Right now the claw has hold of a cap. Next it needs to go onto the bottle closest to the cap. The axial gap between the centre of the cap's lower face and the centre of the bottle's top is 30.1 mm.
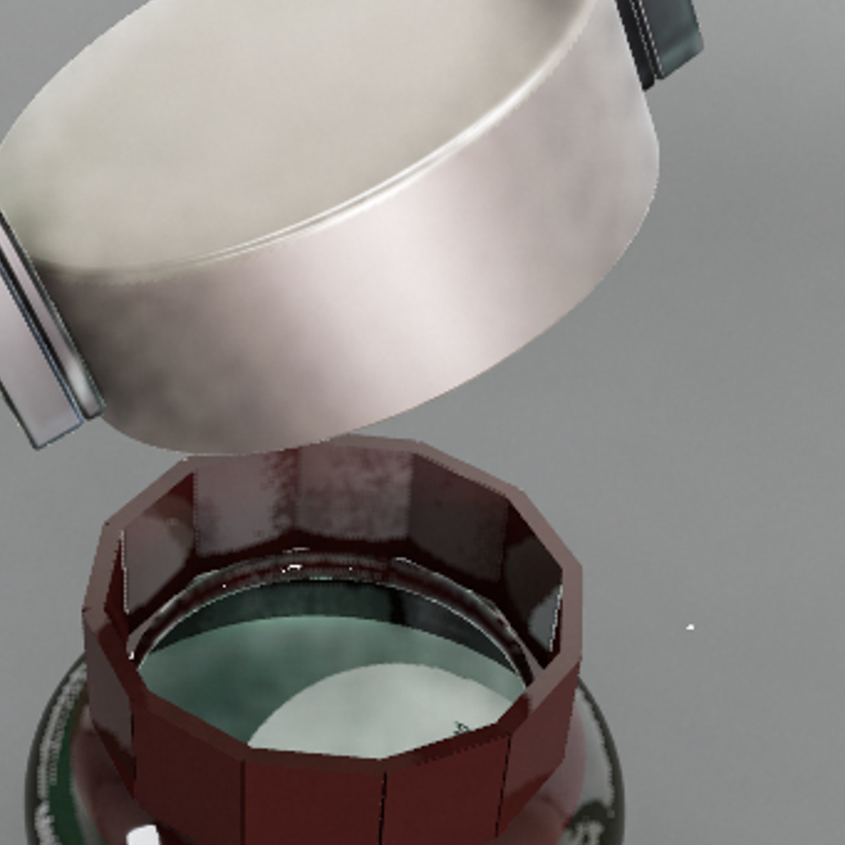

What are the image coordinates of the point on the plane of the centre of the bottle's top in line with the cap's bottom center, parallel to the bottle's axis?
(346, 514)
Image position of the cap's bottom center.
(360, 250)
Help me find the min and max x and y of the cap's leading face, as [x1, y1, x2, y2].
[81, 71, 660, 456]
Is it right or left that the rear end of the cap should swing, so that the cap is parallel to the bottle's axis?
Right
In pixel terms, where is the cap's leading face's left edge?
(83, 344)
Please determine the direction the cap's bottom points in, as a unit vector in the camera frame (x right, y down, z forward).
[0.35, 0.64, 0.68]
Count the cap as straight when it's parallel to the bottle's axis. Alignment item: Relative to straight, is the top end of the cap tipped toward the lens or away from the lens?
The top end is tipped 3° away from the lens.
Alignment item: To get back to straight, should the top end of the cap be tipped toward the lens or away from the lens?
The top end should be tipped 3° toward the lens.
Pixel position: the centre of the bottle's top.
(337, 588)
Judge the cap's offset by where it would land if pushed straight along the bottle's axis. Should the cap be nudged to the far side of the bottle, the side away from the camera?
No
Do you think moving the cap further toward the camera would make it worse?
No
